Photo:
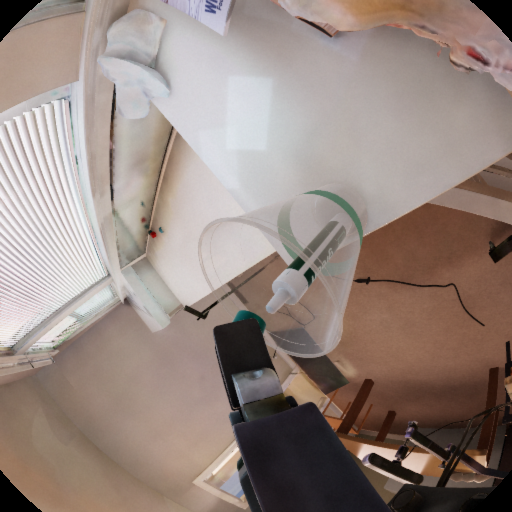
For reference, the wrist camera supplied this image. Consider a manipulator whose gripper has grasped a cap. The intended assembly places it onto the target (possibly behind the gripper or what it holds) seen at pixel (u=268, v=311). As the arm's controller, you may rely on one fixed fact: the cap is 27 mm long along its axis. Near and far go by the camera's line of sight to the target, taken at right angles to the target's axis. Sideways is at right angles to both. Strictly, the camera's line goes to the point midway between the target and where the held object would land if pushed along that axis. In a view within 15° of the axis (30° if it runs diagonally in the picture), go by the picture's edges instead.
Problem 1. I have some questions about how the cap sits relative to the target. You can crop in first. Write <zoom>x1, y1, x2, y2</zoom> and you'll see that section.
<zoom>220, 270, 320, 370</zoom>
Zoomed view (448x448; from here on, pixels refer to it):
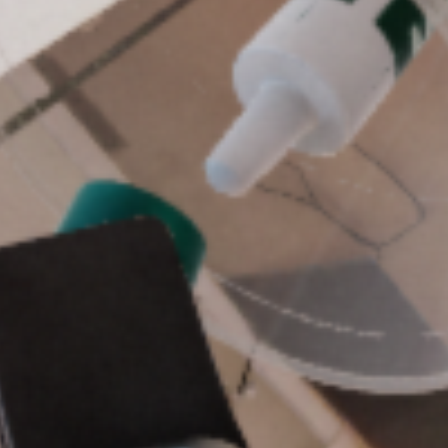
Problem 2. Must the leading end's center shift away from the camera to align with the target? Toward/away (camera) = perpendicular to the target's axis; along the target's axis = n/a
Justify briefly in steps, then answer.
Leading end at (142, 220), target at (217, 186)
Gap along the axis ≈ 7.5 mm
Pushed straight on, it lands at (180, 179)
Its miss has a component of 19.7 px away from the camera
Scale that way ≈ 3.8 px/mm
Offset = 19.7 / 3.8 = 5.2 mm
Final answer: no
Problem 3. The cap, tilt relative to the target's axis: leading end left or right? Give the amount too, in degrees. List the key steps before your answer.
Leading end at (142, 220)
10 mm back along its center line: (111, 291)
If it were straight, that would be at (88, 277)
The difference has a component of 26.3 px right
At about 8.64 px/mm, that's 26.3 / 8.64 = 3.0 mm
Its tail end leans asin(3.0 / 10) = 17° that way, so its leading end points left
Final answer: 17° left
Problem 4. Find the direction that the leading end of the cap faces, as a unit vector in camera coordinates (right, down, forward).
[0.35, -0.69, 0.63]
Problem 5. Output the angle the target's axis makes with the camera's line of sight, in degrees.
62
